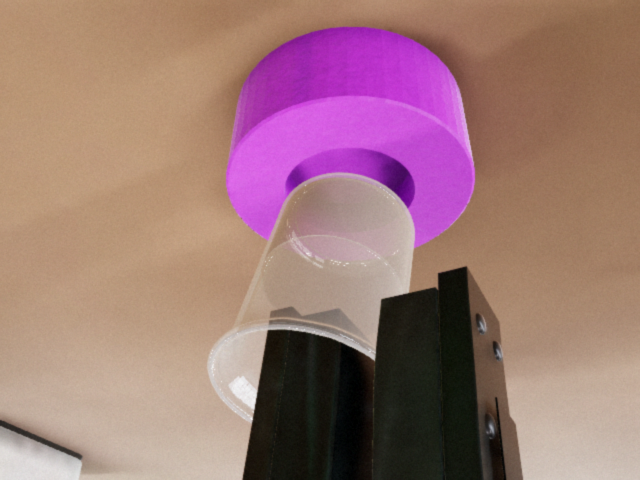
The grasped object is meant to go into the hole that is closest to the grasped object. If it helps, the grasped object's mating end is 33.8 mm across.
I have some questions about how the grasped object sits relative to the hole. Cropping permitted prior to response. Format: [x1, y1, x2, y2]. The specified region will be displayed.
[190, 50, 520, 380]
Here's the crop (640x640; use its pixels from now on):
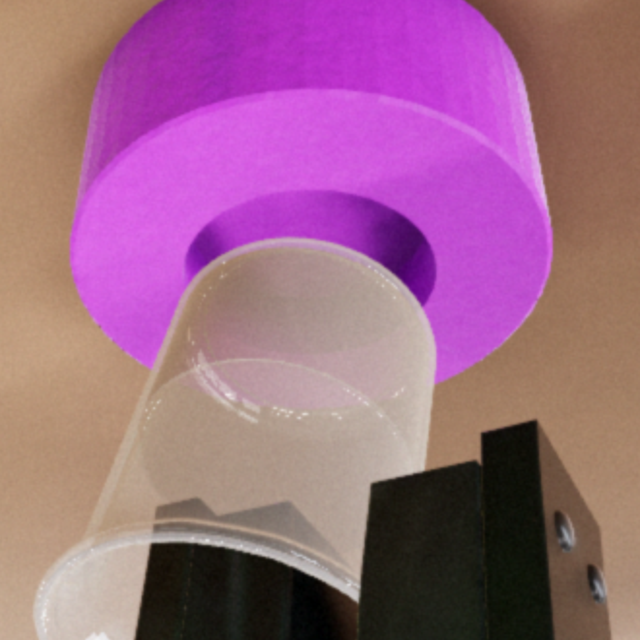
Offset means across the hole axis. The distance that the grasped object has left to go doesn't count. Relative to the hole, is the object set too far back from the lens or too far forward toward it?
Too far forward toward the lens, 2.2 mm.
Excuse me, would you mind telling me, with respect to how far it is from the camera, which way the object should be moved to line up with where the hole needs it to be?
Farther from the camera
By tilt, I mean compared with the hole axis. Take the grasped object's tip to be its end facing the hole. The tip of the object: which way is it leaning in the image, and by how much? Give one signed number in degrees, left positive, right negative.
-9°
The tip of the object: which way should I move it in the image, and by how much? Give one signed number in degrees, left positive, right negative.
9°
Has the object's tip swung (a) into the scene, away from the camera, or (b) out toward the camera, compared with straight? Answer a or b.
a
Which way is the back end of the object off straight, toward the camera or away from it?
Toward the camera, by 13°.
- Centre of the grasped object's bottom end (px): x=306, y=333
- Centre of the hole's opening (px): x=308, y=279
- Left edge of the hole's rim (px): x=183, y=281
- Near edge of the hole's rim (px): x=308, y=189
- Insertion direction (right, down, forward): [0.02, -0.81, 0.58]
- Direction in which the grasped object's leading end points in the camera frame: [0.20, -0.65, 0.73]
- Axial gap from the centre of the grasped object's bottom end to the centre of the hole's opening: 11.1 mm
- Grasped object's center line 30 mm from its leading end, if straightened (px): x=308, y=542
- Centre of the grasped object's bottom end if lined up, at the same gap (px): x=309, y=343
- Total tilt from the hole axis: 16 degrees
